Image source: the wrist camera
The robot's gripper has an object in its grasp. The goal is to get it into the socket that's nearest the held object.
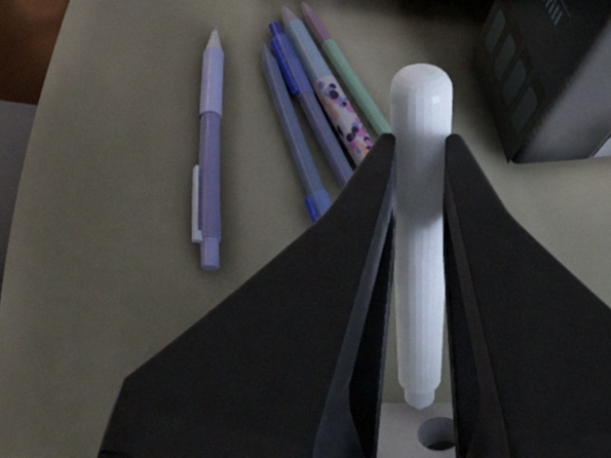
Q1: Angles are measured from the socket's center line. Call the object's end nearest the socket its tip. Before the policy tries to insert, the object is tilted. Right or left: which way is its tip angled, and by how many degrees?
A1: Left, 5 degrees

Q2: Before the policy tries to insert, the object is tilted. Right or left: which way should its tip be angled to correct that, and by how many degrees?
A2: Right, 5 degrees

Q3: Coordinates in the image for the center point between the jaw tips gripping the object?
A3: (420, 155)

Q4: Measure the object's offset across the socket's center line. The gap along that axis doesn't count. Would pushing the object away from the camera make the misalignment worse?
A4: Yes

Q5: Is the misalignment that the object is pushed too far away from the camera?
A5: Yes

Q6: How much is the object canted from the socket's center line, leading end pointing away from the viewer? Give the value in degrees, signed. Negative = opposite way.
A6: 6

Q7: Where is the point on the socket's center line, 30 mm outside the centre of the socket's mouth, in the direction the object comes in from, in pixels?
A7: (432, 375)

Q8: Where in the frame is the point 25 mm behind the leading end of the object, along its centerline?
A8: (419, 365)

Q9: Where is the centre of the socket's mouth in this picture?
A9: (439, 433)

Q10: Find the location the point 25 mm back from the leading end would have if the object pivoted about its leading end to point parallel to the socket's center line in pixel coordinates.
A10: (411, 358)

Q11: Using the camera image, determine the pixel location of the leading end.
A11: (419, 407)

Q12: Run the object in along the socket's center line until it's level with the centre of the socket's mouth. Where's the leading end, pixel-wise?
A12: (420, 410)

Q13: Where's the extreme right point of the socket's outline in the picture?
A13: (462, 430)
